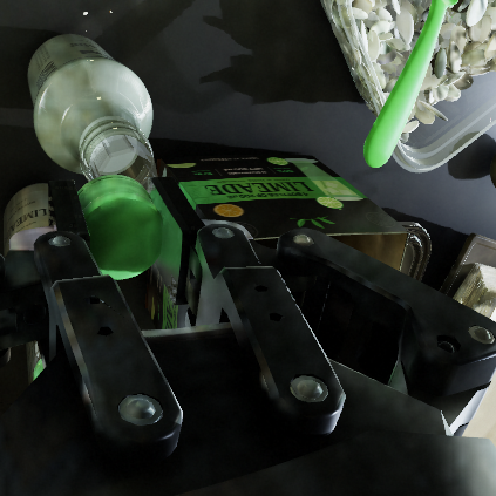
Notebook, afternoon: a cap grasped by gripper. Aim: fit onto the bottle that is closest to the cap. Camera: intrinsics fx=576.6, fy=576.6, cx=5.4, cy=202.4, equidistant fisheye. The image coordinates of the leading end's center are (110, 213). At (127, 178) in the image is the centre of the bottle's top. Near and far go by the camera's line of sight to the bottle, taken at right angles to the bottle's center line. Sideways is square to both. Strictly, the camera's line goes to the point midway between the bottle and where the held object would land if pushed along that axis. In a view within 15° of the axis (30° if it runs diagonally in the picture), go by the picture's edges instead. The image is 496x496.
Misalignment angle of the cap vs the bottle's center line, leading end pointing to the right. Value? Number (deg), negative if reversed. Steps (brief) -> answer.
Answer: Leading end at (110, 213)
10 mm back along its center line: (116, 228)
If it were straight, that would be at (117, 228)
The difference has a component of 0.1 px to the left
At about 3.57 px/mm, that's 0.1 / 3.57 = 0.0 mm
Its back end leans asin(0.0 / 10) = 0° that way
Answer: 0
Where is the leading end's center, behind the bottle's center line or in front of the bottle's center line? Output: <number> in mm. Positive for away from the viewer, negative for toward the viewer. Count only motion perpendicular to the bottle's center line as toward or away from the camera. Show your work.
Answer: Leading end at (110, 213), bottle at (127, 178)
Gap along the axis ≈ 10.6 mm
Pushed straight on, it lands at (104, 199)
Its miss has a component of 8.8 px away from the viewer
Scale that way ≈ 2.91 px/mm
Offset = 8.8 / 2.91 = 3.0 mm
Answer: +3.0
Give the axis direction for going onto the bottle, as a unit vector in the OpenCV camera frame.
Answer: [-0.01, -0.41, 0.91]
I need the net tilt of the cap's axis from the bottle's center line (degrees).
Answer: 0
